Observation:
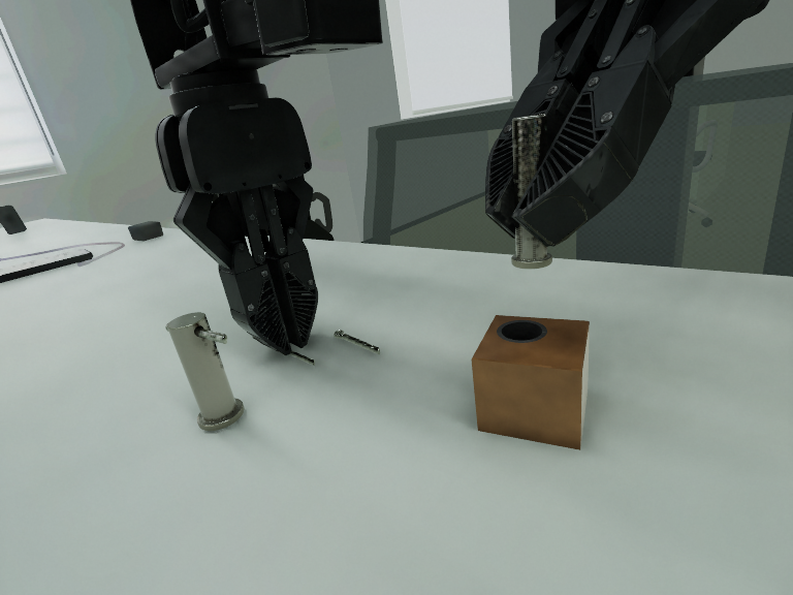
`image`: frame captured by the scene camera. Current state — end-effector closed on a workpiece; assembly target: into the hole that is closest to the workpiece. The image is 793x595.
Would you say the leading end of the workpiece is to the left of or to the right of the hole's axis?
Right

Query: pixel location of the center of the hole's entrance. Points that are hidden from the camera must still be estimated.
(521,330)

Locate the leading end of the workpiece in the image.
(531,263)

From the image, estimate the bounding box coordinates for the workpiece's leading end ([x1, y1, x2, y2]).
[511, 257, 552, 269]

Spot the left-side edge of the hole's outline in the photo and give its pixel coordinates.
(501,331)

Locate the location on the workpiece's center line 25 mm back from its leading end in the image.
(530,209)

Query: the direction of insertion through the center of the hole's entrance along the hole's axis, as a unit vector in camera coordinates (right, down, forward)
[0.14, 0.91, 0.38]

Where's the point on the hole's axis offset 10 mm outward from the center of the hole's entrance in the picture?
(520,312)

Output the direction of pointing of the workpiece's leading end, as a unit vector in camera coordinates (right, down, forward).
[0.13, 0.93, 0.35]

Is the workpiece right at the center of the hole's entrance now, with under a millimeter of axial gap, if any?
No

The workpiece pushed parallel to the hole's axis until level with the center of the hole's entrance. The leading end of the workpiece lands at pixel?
(533,330)

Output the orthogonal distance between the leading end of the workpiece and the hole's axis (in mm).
6
